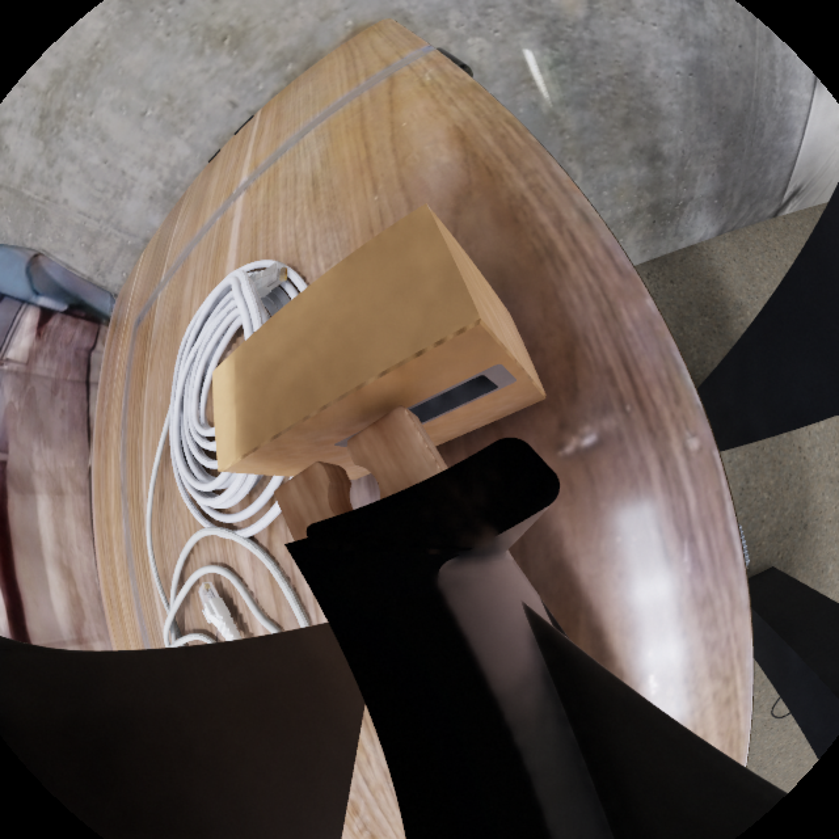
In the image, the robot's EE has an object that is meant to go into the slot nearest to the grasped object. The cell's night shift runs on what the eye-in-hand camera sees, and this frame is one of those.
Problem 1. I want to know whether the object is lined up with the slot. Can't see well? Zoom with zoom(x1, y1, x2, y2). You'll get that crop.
zoom(140, 170, 570, 600)
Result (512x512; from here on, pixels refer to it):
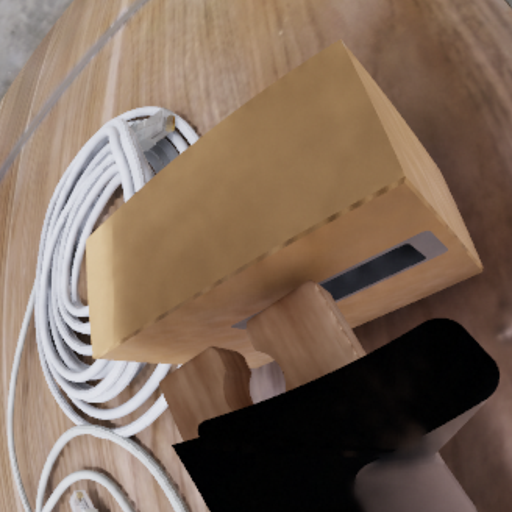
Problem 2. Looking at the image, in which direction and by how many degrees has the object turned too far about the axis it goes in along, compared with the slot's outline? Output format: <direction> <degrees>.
clockwise 14
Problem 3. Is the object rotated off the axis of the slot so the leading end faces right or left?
left
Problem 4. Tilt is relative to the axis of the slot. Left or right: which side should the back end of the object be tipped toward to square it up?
Left
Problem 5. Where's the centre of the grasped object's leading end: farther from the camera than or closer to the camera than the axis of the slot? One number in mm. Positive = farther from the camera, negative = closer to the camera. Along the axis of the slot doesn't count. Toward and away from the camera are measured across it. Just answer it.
-3.4
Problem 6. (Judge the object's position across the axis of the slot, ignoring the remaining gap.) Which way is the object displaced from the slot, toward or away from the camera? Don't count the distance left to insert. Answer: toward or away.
toward
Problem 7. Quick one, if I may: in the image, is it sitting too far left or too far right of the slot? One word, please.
left
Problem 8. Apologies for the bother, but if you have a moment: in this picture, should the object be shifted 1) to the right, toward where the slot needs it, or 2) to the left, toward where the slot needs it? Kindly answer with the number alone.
1
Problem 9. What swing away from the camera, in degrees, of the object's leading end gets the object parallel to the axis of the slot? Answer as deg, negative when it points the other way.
-2
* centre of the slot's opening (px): (335, 290)
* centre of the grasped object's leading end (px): (240, 336)
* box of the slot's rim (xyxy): [248, 242, 427, 325]
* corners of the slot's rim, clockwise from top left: (248, 320), (407, 242), (427, 258), (281, 325)
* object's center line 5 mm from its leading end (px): (251, 358)
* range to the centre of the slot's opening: 9.2 cm
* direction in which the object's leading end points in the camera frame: [-0.48, -0.81, 0.32]
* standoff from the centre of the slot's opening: 5.8 mm
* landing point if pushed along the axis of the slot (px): (235, 310)
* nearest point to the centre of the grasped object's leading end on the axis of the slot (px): (342, 315)
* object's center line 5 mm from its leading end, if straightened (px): (246, 360)
